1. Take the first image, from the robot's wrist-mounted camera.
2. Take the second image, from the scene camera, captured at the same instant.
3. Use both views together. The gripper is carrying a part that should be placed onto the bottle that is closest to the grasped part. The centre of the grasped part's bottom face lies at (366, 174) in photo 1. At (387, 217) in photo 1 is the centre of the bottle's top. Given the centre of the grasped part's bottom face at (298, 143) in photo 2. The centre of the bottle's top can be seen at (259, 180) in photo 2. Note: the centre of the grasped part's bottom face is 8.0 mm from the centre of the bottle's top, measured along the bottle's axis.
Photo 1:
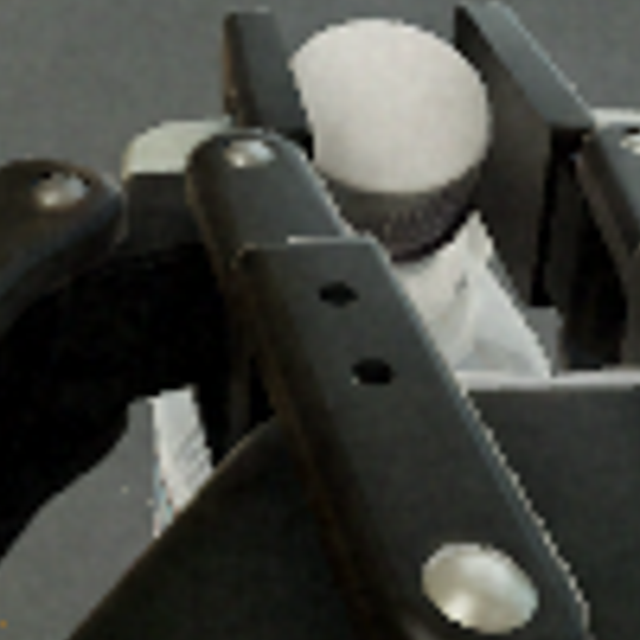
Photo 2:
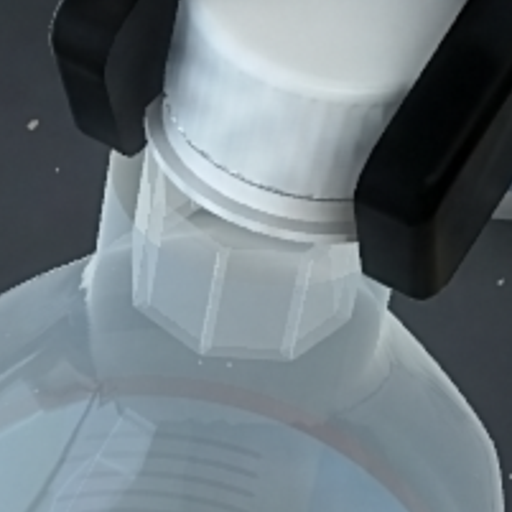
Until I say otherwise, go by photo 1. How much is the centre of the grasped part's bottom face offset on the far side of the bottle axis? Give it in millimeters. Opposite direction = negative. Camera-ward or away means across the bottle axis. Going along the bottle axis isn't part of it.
0.2
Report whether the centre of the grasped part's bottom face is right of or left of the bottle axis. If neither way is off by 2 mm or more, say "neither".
left
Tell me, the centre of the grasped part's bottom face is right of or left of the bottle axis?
left
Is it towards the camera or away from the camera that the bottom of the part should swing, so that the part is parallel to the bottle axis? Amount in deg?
5.1° towards
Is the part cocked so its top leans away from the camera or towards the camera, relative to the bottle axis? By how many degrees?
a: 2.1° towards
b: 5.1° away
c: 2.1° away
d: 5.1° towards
d
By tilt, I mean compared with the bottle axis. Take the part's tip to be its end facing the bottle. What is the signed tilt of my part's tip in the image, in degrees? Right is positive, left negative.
-2.3°
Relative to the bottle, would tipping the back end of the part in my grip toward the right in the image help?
No
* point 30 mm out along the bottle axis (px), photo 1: (420, 67)
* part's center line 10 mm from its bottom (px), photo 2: (319, 55)
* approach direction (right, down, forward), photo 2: [-0.03, 0.70, 0.71]
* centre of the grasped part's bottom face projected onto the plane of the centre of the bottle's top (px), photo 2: (285, 206)
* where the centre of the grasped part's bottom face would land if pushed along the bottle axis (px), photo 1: (359, 210)
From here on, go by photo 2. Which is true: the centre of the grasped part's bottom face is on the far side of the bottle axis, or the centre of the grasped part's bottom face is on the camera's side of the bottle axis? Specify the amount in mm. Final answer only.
2.6 mm to the camera's side
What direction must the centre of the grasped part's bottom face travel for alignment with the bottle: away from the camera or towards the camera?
away
